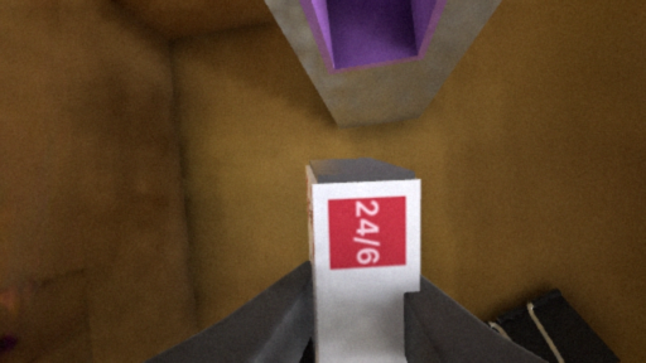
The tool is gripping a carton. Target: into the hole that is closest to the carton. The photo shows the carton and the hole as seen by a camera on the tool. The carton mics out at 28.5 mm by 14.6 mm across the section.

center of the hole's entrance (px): (376, 30)
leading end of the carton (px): (350, 164)
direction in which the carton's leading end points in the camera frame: [-0.03, -0.99, -0.13]
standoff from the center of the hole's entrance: 20.6 mm
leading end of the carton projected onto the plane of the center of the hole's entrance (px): (336, 46)
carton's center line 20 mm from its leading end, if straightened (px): (364, 280)
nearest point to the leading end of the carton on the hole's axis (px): (392, 157)
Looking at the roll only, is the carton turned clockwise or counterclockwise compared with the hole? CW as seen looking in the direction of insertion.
clockwise
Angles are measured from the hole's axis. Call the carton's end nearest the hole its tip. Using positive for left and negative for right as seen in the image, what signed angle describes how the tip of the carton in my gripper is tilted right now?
-6°
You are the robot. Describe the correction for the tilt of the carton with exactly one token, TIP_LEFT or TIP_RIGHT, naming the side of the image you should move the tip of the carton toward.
TIP_LEFT
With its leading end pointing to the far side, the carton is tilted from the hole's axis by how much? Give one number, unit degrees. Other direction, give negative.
-8
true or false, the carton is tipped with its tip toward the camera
true
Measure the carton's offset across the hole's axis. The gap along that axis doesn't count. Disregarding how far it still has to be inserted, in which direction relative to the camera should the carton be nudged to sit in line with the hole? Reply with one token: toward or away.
toward
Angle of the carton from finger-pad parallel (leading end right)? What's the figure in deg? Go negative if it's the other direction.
0
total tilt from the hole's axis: 10°
